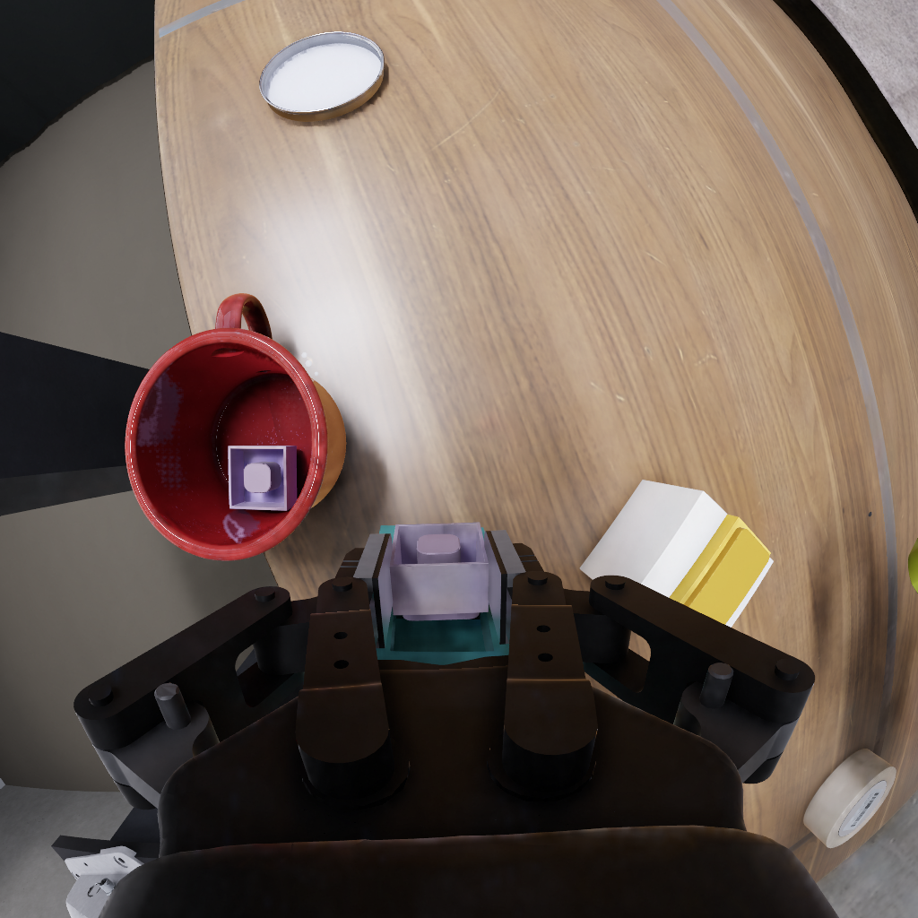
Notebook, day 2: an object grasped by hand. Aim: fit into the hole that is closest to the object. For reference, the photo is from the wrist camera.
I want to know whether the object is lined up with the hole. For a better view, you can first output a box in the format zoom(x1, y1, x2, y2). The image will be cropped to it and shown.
zoom(330, 510, 530, 710)
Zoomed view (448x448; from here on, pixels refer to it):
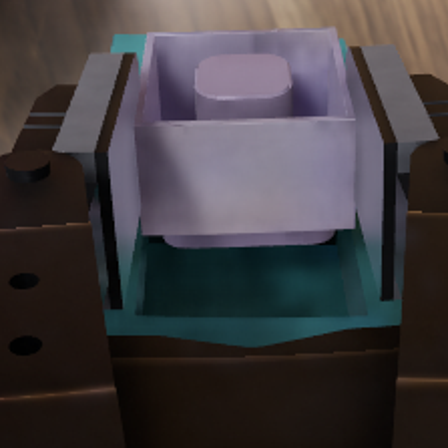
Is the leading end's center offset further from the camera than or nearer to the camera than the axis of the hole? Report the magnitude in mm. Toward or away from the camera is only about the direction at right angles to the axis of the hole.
Further, 3 mm
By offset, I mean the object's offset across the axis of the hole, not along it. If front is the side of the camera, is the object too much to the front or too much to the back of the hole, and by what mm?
Too much to the back, 3 mm.
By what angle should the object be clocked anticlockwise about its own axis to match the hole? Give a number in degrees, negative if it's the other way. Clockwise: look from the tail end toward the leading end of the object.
+1
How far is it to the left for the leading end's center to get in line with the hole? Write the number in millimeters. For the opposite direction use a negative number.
0
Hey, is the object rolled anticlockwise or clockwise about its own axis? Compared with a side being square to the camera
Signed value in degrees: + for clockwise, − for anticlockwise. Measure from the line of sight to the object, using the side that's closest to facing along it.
0
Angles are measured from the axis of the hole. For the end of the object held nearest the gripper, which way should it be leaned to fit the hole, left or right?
right
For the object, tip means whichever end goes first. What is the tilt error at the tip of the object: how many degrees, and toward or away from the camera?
2° toward the camera
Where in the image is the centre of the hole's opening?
(248, 245)
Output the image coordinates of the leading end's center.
(247, 200)
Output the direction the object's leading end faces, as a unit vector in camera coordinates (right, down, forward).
[0.01, 0.96, 0.29]
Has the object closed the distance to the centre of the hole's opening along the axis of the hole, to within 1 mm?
No
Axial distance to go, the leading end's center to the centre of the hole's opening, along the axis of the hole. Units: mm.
8 mm
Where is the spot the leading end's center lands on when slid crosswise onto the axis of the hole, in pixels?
(249, 209)
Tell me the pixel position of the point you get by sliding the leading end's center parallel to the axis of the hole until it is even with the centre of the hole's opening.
(246, 236)
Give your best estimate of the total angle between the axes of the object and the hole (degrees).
4°
